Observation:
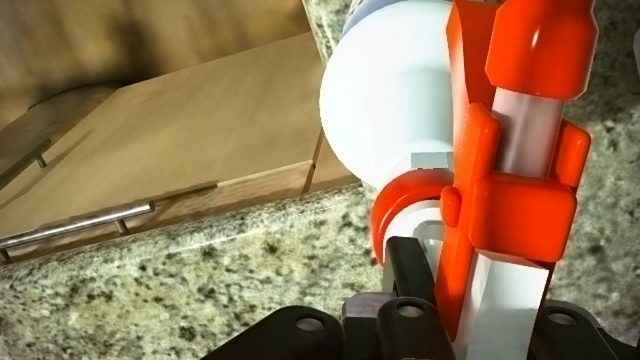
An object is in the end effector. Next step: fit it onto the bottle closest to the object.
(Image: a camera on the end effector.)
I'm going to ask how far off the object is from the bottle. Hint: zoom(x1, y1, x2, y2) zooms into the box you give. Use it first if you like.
zoom(260, 30, 590, 360)
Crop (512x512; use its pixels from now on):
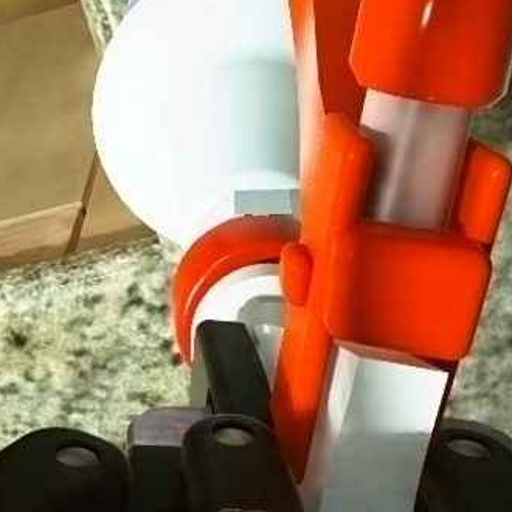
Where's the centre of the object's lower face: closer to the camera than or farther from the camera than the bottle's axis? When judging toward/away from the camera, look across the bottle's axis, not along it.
Farther
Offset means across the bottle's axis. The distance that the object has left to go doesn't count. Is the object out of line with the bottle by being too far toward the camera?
No
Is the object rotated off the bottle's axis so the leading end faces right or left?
Left
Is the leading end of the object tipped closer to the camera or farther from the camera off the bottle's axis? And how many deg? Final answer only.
6 degrees farther
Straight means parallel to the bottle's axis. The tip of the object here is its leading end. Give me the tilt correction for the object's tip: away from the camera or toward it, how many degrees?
Toward the camera, 6°
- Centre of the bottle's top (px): (261, 273)
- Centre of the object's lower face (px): (257, 295)
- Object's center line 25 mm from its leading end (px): (275, 352)
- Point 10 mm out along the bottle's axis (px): (263, 299)
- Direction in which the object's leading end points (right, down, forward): [0.02, -0.33, 0.94]
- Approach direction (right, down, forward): [0.11, -0.44, 0.89]
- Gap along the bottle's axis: 2.6 mm
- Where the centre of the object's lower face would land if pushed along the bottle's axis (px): (256, 288)
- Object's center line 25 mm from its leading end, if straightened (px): (261, 367)
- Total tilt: 9 degrees
